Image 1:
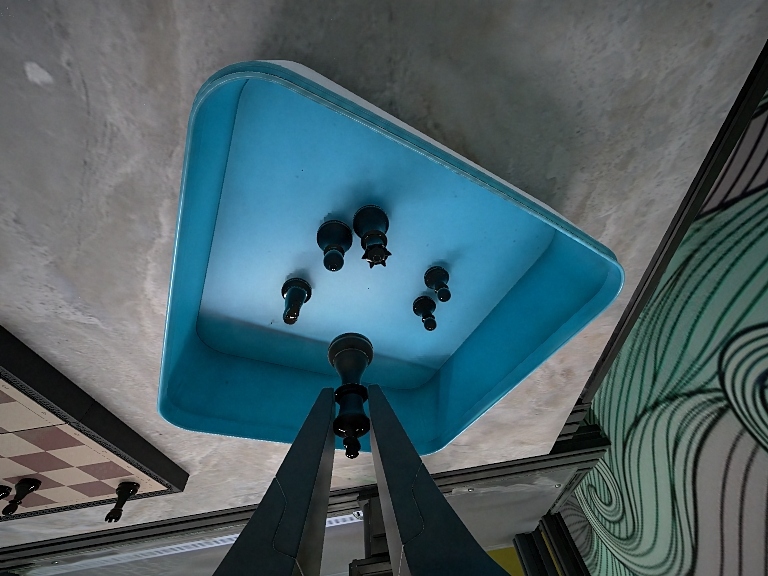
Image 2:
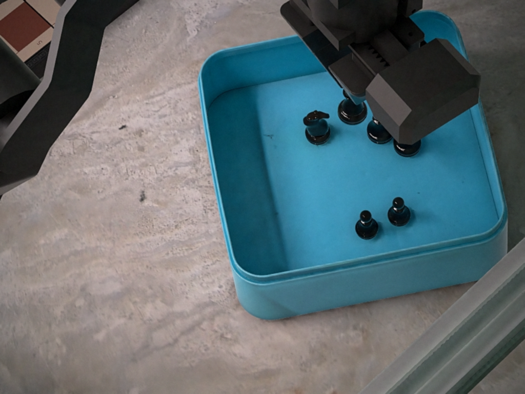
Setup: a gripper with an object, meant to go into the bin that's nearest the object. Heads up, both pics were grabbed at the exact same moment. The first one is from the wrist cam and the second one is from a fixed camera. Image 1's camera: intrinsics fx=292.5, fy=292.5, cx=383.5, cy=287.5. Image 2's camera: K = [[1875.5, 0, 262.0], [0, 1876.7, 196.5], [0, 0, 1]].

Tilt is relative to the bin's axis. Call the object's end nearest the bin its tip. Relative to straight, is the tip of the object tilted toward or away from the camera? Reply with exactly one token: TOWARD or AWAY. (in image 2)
TOWARD
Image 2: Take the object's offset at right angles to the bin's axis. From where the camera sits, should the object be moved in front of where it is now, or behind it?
in front
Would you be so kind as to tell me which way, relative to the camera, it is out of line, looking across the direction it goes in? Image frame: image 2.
Away from the camera
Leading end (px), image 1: (350, 348)
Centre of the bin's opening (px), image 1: (376, 359)
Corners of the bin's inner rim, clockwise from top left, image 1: (201, 33), (644, 275), (430, 459), (155, 428)
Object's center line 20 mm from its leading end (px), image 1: (351, 384)
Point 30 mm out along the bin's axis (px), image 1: (383, 417)
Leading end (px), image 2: (352, 113)
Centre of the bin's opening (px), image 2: (347, 138)
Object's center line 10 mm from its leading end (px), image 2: (352, 105)
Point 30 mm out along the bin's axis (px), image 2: (345, 115)
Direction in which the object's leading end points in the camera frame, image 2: [0.03, 0.53, 0.85]
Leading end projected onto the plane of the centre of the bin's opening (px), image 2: (352, 116)
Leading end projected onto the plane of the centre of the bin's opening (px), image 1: (350, 342)
